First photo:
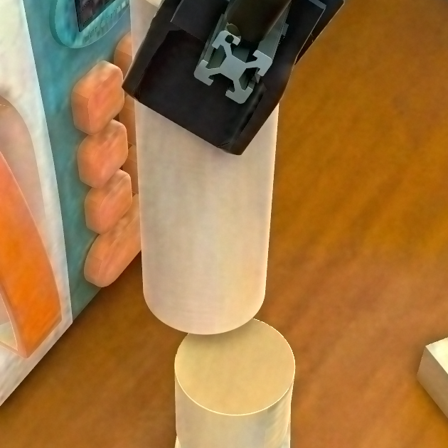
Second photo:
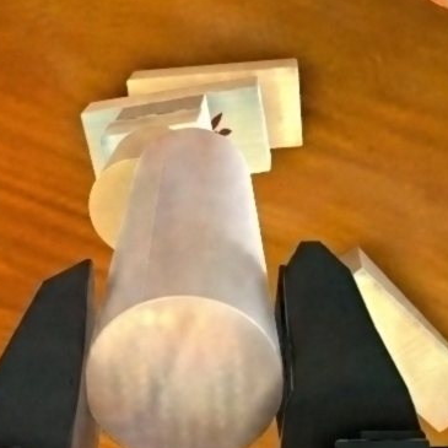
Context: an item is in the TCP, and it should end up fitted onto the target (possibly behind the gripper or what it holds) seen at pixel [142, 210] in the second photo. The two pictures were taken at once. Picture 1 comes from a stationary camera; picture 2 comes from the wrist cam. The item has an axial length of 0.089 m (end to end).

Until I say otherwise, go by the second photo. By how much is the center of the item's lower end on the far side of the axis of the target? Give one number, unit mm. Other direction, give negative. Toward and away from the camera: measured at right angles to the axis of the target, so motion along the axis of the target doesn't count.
-15.2
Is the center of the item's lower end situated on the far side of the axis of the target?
no
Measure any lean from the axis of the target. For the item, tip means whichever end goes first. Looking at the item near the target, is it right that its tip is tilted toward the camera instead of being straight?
No
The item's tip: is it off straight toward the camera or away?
Away, by 3°.
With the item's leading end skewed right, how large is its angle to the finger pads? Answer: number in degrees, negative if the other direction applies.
1
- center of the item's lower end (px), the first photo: x=204, y=289
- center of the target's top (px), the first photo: x=235, y=363
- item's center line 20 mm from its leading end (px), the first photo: x=205, y=231
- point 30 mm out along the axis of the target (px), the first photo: x=239, y=289
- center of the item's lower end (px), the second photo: x=192, y=183
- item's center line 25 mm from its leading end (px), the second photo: x=190, y=221
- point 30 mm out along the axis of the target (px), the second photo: x=122, y=259
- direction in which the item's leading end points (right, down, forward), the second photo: [0.01, -0.35, 0.94]
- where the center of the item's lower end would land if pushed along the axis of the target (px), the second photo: x=195, y=172
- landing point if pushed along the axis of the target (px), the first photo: x=204, y=309
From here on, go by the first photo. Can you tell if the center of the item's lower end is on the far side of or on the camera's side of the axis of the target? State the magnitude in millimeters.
16.3 mm to the far side
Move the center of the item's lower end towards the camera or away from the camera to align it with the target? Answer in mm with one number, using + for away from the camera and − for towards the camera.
-16.3
